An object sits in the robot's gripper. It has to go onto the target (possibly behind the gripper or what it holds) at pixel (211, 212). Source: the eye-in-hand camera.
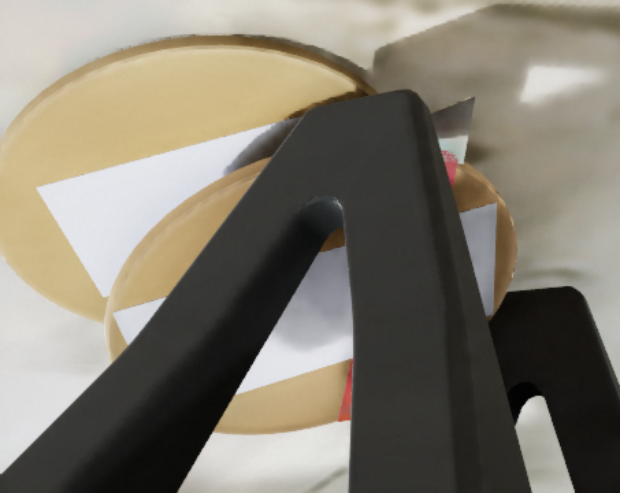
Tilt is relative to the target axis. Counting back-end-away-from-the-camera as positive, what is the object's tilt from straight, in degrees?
-2 degrees
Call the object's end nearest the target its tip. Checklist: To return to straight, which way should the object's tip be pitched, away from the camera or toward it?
The tip should be pitched 2° toward the camera.
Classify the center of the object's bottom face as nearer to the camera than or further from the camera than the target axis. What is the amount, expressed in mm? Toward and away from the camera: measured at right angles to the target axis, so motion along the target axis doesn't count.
Further, 7.4 mm
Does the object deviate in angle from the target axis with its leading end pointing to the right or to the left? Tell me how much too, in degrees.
Left, 6°
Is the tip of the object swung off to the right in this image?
No.
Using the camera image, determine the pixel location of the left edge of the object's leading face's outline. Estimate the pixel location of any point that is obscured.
(109, 356)
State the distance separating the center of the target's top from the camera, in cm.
14.1 cm
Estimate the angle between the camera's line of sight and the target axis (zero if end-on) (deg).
48°
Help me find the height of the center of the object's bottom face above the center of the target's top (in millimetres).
12.1 mm
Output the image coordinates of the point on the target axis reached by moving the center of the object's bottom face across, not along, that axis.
(221, 282)
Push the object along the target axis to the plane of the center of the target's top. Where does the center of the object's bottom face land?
(306, 232)
